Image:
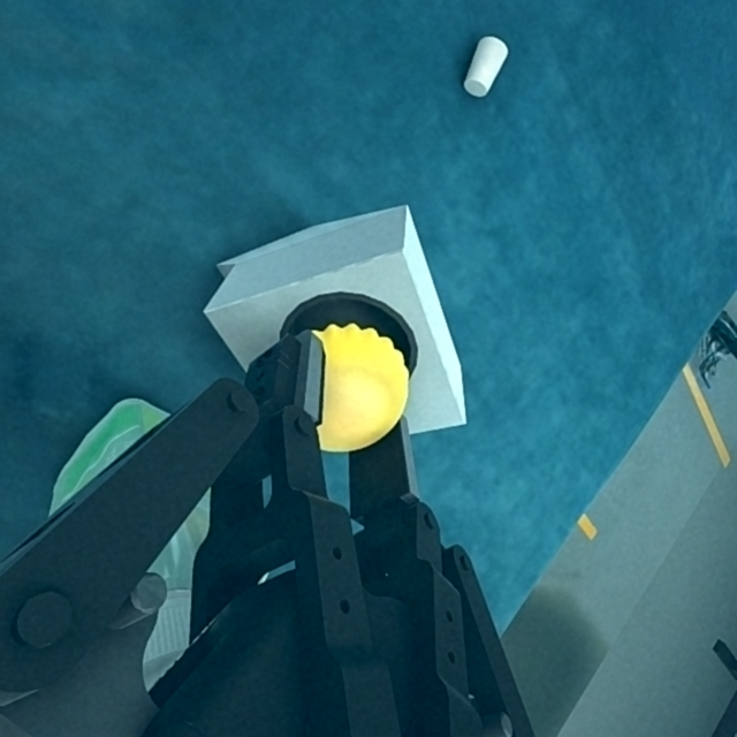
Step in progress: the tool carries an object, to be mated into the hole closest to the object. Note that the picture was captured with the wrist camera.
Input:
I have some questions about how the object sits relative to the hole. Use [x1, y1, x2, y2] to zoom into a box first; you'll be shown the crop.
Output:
[270, 230, 490, 450]
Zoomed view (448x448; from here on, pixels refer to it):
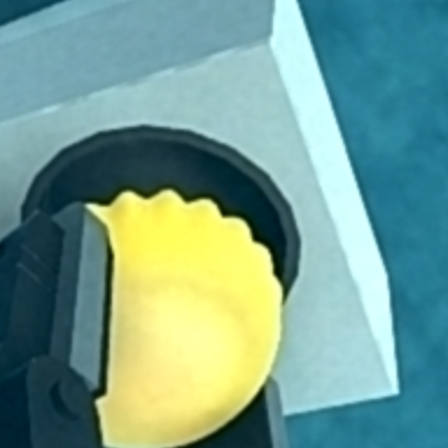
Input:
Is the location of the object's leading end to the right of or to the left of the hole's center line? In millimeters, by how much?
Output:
Left, 1.0 mm
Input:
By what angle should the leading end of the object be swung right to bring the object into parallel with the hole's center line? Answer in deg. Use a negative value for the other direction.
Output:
15
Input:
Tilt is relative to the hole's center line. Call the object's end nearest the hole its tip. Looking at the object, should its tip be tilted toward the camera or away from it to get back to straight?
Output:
toward
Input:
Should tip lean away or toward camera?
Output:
toward
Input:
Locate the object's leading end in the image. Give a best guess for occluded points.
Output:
(142, 302)
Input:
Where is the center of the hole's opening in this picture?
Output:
(159, 249)
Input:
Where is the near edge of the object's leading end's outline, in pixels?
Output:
(159, 186)
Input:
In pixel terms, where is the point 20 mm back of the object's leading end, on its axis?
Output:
(159, 372)
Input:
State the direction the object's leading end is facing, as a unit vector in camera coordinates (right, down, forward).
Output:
[-0.19, -0.53, 0.83]
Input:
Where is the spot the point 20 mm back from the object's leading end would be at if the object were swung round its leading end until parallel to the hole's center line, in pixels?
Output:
(124, 386)
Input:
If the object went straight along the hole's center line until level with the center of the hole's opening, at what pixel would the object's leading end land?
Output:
(153, 249)
